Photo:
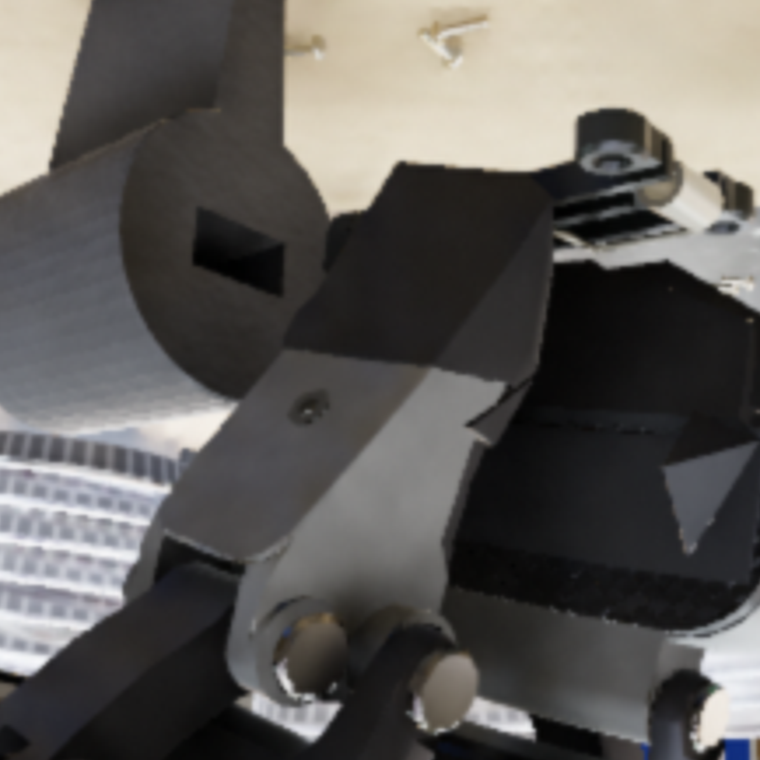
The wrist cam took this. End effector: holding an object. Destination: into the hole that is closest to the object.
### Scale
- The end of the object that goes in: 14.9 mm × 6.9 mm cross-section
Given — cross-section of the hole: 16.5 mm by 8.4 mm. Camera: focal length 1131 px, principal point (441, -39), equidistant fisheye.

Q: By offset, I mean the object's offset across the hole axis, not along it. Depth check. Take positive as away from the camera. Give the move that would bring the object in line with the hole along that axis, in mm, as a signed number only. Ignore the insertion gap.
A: -2.3
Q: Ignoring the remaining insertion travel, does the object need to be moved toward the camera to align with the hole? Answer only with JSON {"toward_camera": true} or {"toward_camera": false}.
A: {"toward_camera": true}
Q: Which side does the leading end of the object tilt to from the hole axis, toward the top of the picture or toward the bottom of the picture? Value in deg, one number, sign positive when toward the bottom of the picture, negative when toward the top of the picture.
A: -5
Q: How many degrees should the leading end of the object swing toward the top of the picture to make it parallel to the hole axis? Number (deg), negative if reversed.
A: -5
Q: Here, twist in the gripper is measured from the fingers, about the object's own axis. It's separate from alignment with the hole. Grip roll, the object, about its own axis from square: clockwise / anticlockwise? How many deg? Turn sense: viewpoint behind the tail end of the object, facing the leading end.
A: Anticlockwise, 7°
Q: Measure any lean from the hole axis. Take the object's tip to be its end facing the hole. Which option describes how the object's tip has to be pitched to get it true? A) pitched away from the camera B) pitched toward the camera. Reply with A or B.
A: B
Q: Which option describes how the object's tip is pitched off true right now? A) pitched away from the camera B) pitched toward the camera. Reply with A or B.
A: A
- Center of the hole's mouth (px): (240, 253)
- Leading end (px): (364, 259)
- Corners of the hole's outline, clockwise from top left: (197, 205), (285, 243), (282, 298), (192, 263)
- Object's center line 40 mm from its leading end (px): (635, 205)
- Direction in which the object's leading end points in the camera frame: [-0.77, 0.30, 0.57]
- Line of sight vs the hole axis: 45°
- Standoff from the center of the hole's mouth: 18.7 mm
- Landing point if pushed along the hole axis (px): (264, 288)
